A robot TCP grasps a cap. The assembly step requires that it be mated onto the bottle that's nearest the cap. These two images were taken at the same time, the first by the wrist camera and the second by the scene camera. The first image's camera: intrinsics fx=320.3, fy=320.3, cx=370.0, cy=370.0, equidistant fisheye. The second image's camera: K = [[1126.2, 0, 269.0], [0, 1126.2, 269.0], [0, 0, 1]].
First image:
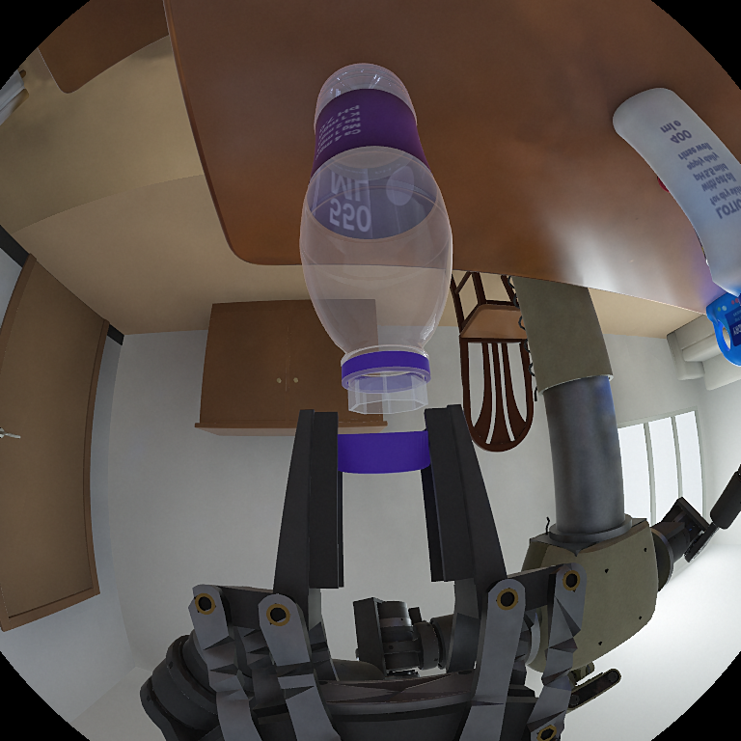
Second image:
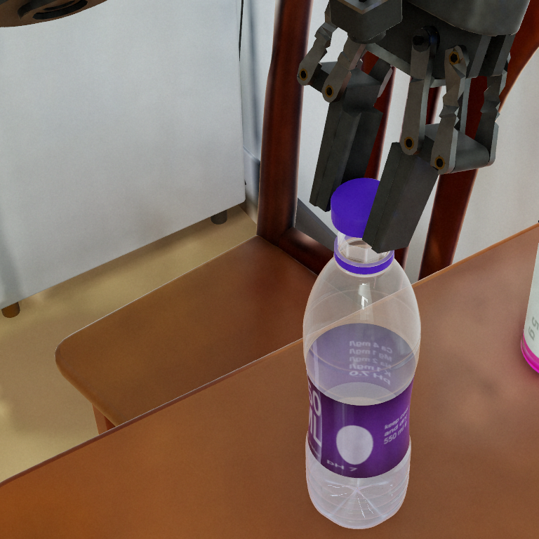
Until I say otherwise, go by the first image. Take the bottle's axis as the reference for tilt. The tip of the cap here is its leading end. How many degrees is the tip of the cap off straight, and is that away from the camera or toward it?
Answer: 6°, toward the camera
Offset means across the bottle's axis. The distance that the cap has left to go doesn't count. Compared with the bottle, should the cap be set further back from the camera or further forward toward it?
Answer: Further back
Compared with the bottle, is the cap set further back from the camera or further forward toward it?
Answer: Further forward
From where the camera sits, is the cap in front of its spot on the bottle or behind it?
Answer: in front
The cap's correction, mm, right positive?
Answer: 3 mm
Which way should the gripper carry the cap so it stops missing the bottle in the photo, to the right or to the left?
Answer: It should carry it to the right.
